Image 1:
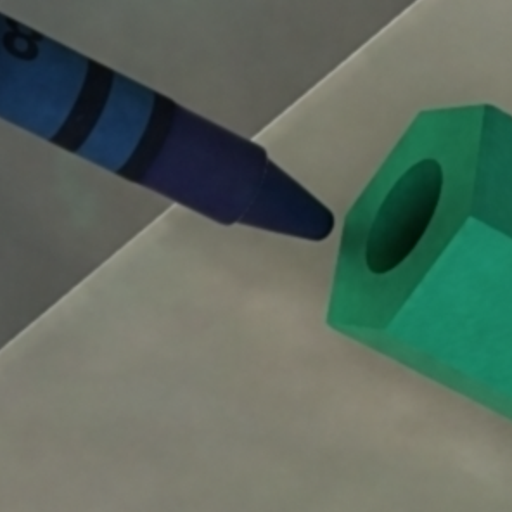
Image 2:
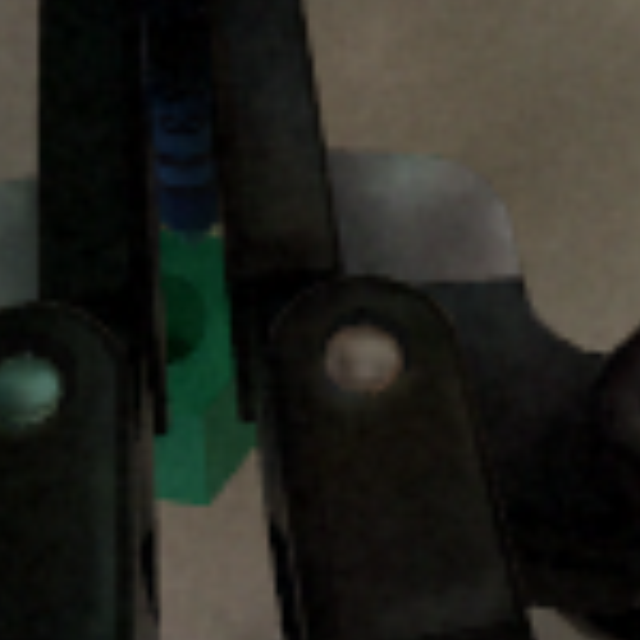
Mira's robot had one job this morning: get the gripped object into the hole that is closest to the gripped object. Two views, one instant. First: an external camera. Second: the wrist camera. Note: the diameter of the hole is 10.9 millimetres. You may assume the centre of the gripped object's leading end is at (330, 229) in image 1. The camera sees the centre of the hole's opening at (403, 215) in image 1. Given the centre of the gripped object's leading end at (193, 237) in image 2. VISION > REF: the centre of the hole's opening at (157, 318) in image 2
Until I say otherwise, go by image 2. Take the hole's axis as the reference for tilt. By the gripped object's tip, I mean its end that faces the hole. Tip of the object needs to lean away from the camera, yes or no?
Yes

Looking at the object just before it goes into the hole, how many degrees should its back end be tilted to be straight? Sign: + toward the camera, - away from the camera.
+2°

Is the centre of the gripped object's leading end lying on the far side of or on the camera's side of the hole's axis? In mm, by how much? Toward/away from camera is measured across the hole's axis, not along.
Far side, 8.4 mm

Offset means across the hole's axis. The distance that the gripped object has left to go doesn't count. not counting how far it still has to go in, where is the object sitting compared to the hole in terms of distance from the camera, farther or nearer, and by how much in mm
farther, 8.4 mm

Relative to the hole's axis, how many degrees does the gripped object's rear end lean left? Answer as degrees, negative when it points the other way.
0

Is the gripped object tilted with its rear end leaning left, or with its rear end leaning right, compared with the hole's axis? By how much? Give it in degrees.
0°

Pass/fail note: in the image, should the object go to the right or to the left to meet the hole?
To the left

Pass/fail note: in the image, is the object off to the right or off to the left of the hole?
Off to the right

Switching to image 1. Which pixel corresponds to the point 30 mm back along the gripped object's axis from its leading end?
(32, 81)

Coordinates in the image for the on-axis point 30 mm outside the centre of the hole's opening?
(100, 51)

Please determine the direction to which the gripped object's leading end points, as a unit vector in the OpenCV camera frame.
[0.86, 0.40, 0.32]

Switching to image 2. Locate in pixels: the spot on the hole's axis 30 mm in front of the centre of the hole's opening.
(141, 207)

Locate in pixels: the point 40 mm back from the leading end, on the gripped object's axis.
(176, 46)

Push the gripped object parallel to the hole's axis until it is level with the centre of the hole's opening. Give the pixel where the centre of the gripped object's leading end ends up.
(194, 243)

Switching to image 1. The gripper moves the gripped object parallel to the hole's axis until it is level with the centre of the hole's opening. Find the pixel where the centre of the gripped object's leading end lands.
(346, 238)

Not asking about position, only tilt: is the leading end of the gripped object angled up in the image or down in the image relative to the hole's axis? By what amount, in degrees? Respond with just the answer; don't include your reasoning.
Up, 1°

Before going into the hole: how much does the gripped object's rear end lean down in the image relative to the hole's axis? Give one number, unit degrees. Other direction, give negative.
+1
